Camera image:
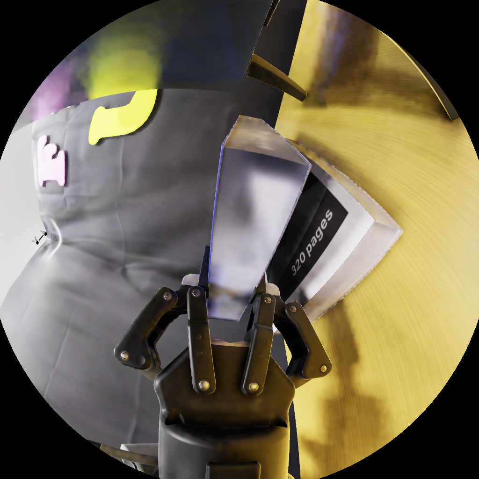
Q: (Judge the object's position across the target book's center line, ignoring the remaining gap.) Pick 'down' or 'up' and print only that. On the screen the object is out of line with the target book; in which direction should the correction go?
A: down

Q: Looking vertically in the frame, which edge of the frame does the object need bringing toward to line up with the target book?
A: The bottom edge

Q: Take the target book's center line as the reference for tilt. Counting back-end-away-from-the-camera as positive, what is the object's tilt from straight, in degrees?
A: 3 degrees

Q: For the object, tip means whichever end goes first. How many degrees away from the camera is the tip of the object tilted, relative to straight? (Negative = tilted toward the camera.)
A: -3°

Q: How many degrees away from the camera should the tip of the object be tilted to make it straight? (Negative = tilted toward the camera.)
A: 3°
